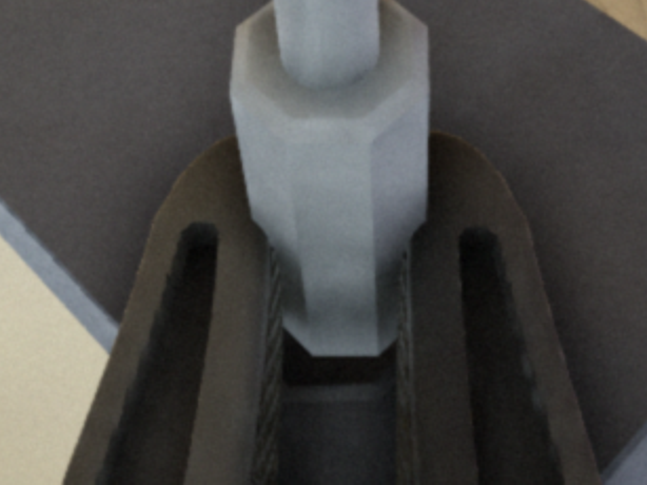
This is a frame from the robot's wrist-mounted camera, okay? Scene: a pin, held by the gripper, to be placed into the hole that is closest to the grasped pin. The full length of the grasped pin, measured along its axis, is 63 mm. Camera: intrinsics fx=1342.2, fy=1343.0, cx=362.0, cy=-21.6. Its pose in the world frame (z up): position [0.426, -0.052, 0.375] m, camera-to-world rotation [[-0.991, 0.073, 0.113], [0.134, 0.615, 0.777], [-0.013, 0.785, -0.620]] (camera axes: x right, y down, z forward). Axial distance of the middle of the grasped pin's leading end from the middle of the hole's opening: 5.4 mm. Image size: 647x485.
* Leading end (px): [347, 288]
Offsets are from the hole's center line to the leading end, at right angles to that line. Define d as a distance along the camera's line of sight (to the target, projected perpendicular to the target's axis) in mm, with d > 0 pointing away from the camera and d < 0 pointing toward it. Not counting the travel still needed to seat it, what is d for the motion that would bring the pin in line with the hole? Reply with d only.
3
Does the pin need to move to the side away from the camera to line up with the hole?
Yes
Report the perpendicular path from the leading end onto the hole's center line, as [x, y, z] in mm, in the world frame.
[2.0, 0.0, -2.7]
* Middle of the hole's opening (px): [333, 288]
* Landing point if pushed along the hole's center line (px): [357, 317]
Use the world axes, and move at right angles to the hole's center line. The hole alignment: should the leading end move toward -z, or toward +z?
-z
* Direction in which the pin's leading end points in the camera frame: [0.03, 0.63, 0.77]
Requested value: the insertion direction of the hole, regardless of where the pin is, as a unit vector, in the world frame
[0.00, 1.00, 0.00]
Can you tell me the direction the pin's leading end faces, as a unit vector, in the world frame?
[0.11, 0.99, 0.02]
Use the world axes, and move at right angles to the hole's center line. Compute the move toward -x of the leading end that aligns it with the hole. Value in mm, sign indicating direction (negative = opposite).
-2
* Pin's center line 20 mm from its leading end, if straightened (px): [305, 159]
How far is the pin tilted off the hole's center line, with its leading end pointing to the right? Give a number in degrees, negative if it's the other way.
-6
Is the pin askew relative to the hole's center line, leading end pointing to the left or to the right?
Left
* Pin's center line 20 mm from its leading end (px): [337, 153]
